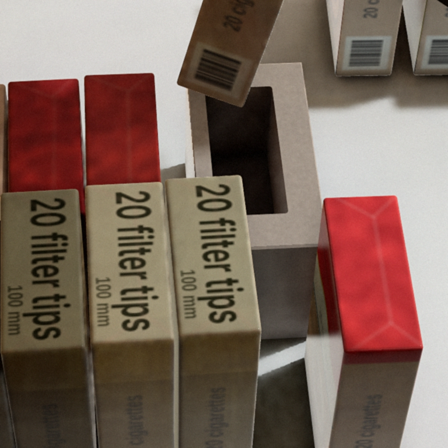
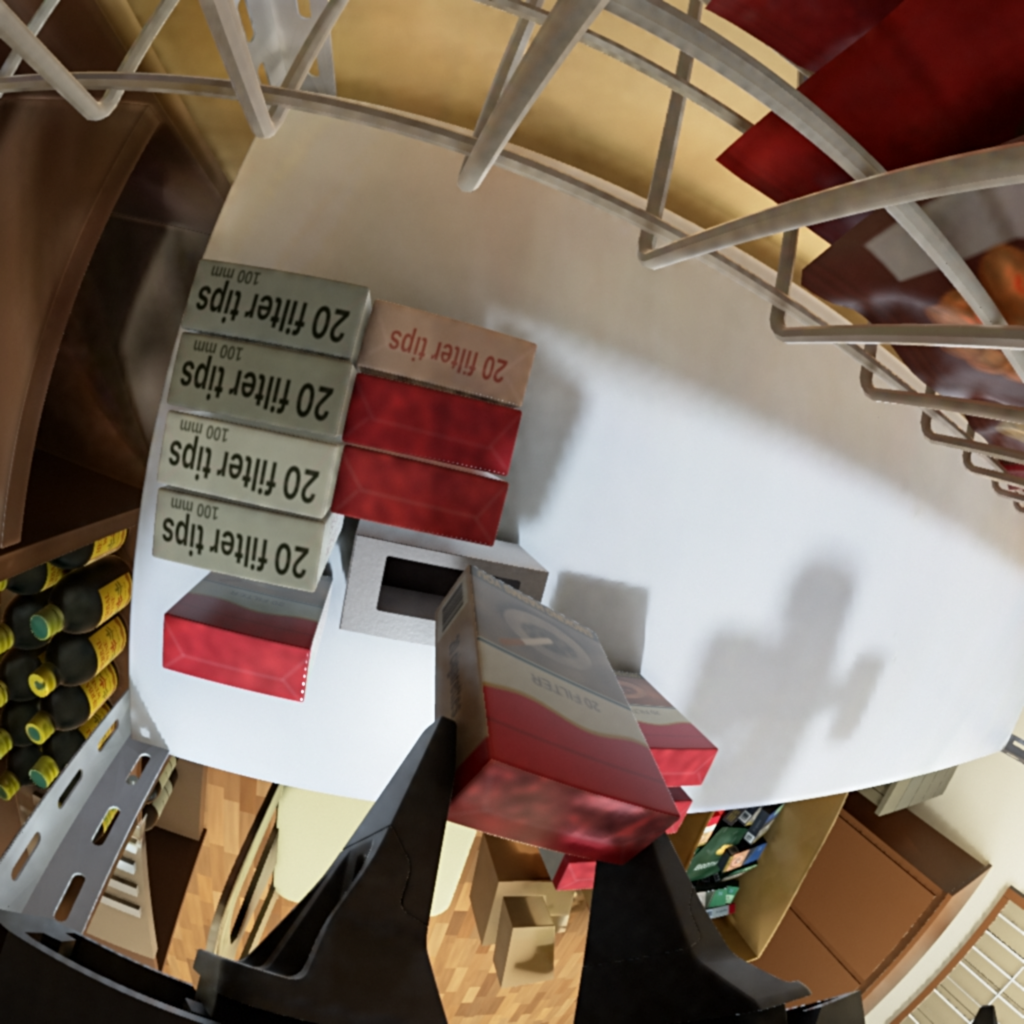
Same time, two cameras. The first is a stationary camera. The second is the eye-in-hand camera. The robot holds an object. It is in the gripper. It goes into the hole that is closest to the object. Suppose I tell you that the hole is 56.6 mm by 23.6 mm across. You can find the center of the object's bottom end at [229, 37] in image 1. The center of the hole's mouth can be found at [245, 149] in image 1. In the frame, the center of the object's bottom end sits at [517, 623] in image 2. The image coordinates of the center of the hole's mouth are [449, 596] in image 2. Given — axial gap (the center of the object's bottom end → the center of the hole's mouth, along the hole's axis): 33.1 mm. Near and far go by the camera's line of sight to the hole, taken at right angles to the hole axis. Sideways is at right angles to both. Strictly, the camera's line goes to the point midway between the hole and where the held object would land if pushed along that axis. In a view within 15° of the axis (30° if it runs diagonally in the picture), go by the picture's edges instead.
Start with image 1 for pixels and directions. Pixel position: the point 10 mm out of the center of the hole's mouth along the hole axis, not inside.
[246, 129]

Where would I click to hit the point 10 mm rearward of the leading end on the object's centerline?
[236, 16]

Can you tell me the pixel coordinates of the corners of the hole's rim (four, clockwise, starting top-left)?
[204, 88], [272, 86], [288, 213], [216, 216]

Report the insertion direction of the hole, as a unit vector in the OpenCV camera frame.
[-0.02, 0.61, 0.79]

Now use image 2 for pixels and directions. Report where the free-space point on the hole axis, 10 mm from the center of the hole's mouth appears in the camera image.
[452, 604]

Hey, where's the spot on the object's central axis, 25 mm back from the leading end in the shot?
[527, 664]

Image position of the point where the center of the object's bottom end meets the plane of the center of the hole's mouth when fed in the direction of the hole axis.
[498, 594]

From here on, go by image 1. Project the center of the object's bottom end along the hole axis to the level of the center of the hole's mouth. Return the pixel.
[227, 105]

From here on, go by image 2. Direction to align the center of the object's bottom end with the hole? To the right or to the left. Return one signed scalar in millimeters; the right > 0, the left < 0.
-18

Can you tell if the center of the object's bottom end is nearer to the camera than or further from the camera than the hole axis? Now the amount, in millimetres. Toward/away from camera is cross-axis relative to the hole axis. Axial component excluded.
9 mm further

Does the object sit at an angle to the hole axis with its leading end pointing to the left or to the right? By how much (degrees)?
10 degrees right

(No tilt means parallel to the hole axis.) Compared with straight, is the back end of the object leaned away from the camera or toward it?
Away from the camera

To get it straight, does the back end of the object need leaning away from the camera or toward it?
Toward the camera

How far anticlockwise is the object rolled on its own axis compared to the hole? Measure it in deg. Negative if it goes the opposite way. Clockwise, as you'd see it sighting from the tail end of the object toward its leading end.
-18

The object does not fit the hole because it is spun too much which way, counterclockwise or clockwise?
clockwise

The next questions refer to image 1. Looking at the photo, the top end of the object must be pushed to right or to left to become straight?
left

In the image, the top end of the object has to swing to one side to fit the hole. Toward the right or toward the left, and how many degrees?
Toward the left, 12°
